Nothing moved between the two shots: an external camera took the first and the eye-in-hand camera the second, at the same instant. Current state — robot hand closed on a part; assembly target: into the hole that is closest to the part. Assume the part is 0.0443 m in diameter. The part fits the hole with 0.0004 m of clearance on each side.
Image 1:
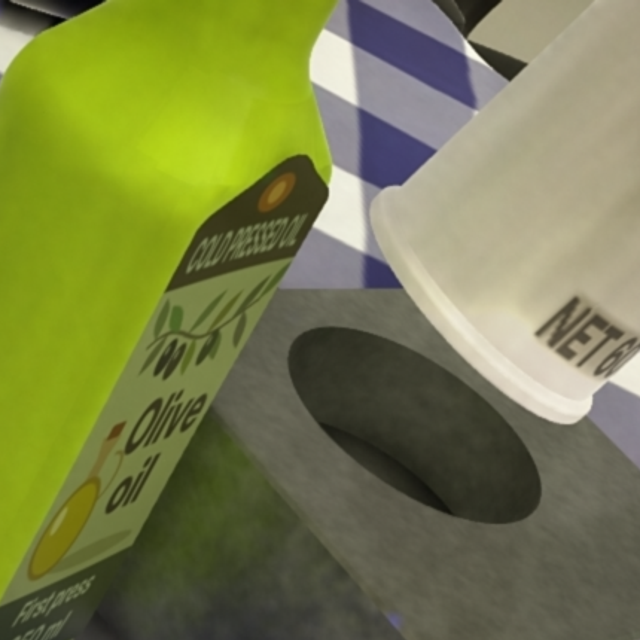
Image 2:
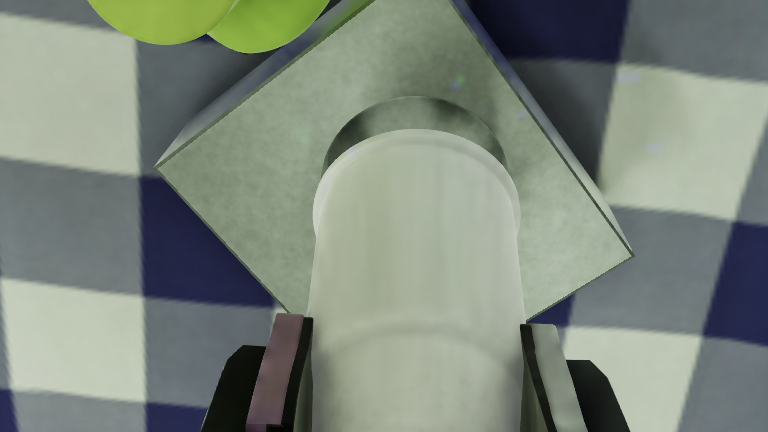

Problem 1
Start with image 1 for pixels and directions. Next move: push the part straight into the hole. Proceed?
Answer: Not yet. Swing the part's tail end 12.4° left and 5.7° to the near side, pivoting on its leading end. Shift the part 2 mm right and 1 mm to the far side. Then guide it straight in.
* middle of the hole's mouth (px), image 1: (417, 421)
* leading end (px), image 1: (477, 309)
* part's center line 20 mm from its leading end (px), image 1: (576, 216)
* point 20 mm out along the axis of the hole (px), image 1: (486, 320)
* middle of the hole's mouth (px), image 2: (414, 187)
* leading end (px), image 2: (416, 215)
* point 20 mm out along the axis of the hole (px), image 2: (415, 222)
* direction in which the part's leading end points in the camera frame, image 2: [0.03, -0.62, 0.79]
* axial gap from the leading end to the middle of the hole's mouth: 21 mm
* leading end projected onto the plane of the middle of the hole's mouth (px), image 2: (415, 178)
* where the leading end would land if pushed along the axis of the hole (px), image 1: (404, 416)

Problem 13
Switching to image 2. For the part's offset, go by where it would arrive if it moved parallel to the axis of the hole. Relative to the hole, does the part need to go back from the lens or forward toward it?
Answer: Back from the lens, 2 mm.

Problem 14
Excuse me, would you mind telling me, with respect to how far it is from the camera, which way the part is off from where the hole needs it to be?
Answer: Too near the camera
